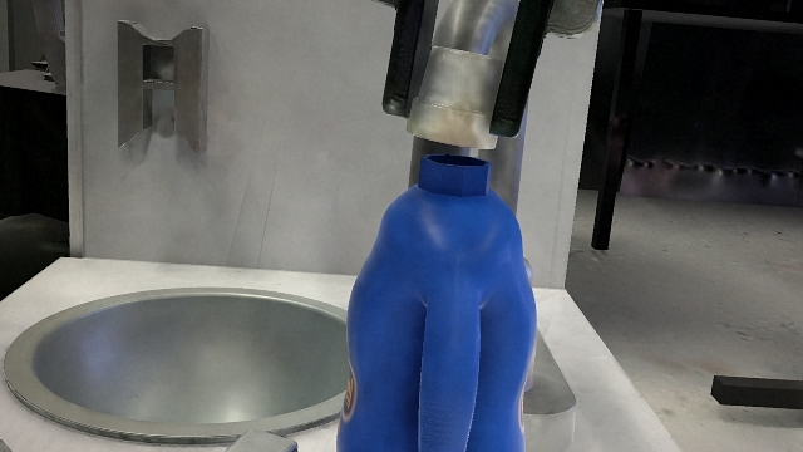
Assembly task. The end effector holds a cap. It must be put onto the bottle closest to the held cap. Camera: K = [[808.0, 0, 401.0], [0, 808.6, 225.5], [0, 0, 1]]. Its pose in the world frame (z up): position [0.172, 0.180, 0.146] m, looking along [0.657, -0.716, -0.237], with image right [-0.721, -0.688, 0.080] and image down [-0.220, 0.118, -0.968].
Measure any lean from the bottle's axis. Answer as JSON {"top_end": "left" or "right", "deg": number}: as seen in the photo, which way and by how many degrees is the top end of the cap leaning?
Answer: {"top_end": "right", "deg": 6}
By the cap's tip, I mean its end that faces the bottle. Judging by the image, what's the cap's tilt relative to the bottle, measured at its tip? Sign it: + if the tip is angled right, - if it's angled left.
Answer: -6°
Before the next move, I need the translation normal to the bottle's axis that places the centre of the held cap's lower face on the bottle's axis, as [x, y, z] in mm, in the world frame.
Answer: [-1.9, -1.3, 0.0]
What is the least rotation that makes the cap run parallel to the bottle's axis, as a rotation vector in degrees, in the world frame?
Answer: [-4, 5, 0]
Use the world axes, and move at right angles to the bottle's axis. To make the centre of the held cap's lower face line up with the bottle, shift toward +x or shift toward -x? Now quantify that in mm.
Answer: -x, 1.9 mm
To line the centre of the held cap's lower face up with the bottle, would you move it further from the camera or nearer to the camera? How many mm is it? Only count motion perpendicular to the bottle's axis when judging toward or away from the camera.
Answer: Can't tell exactly from this view: probably between 4.0 mm nearer and 6.0 mm further. A closer look or another angle would help.
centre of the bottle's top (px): (456, 159)
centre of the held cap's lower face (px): (449, 139)
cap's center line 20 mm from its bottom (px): (465, 65)
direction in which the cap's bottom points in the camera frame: [-0.19, 0.95, 0.24]
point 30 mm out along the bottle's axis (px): (467, 47)
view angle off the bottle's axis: 81 degrees
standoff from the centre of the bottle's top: 5.3 mm
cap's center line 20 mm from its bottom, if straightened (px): (456, 64)
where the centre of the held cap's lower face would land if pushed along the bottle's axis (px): (448, 159)
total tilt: 6 degrees
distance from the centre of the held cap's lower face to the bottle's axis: 2.3 mm
